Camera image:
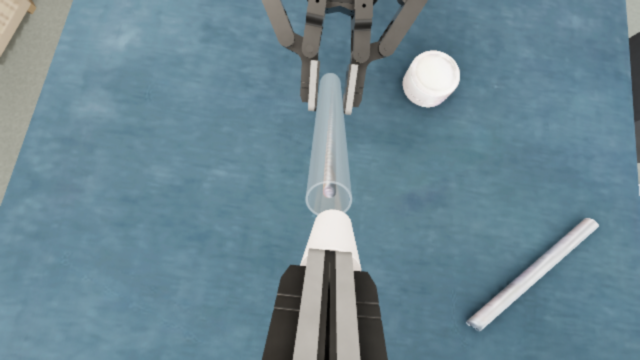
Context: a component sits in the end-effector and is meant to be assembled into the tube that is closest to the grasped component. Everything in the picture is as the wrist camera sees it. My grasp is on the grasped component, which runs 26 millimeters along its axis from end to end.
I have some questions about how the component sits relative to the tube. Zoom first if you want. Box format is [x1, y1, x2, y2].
[260, 160, 390, 290]
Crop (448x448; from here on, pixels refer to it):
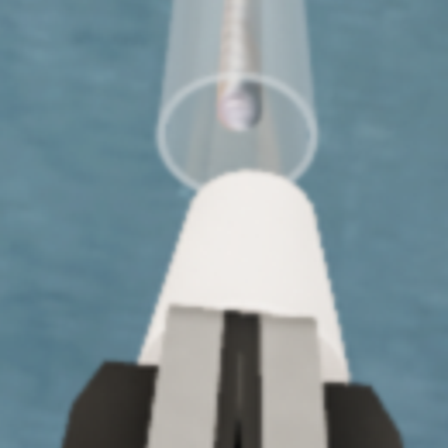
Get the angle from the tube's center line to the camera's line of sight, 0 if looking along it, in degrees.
38°
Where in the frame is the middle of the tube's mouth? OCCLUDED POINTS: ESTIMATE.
(237,140)
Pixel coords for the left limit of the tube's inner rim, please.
(165,141)
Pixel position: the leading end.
(251,218)
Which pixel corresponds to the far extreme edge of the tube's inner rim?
(237,195)
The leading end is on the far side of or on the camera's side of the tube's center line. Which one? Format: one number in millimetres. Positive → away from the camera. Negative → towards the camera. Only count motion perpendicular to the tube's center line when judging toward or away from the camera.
2.1
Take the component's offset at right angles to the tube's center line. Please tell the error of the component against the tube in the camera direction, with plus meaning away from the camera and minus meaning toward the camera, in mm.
+2.1 mm
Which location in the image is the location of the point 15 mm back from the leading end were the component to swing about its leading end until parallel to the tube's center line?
(253,311)
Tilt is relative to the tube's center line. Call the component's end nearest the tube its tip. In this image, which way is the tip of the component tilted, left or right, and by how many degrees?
Right, 3 degrees
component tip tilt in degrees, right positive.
3
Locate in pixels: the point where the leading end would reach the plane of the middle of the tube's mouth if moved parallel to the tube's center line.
(250,153)
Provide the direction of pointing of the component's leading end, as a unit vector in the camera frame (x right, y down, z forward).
[0.07, -0.50, 0.86]
